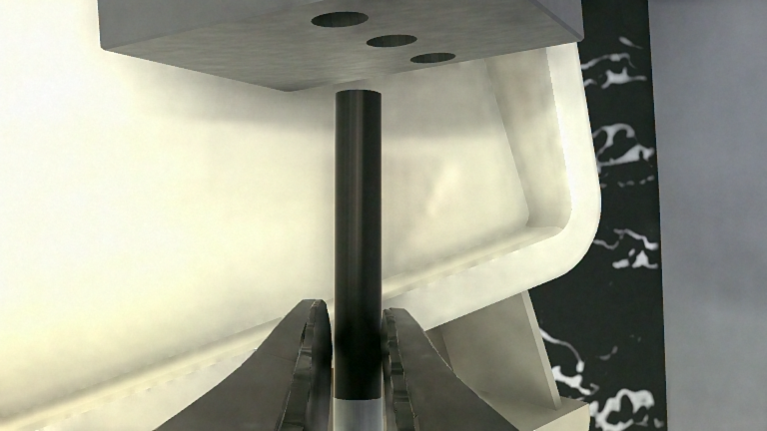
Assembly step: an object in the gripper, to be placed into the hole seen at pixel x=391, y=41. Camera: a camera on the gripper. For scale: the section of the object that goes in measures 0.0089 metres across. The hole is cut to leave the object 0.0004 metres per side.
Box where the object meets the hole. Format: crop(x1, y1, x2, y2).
crop(220, 0, 510, 290)
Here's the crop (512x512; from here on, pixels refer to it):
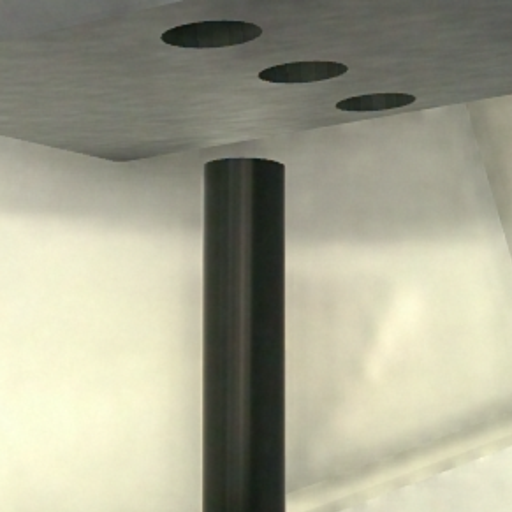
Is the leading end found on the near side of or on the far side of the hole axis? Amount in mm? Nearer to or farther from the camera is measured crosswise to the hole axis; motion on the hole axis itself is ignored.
far side, 1 mm
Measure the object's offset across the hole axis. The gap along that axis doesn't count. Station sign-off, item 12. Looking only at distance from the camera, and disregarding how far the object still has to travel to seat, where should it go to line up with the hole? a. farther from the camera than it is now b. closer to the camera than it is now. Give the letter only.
b
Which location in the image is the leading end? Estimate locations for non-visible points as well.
(243, 166)
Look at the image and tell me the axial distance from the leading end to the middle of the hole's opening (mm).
9 mm
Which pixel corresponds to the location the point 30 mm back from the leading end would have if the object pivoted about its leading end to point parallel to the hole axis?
(264, 443)
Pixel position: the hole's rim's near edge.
(303, 61)
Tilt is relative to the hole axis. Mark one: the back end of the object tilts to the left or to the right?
left
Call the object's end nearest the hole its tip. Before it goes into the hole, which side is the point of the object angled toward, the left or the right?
It's angled toward the right.
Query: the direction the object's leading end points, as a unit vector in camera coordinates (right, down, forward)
[0.00, -1.00, 0.07]
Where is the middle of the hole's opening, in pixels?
(302, 72)
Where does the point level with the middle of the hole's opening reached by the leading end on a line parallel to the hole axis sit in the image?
(237, 80)
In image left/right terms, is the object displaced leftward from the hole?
Yes
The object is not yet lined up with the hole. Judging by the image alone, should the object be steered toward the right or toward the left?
Toward the right
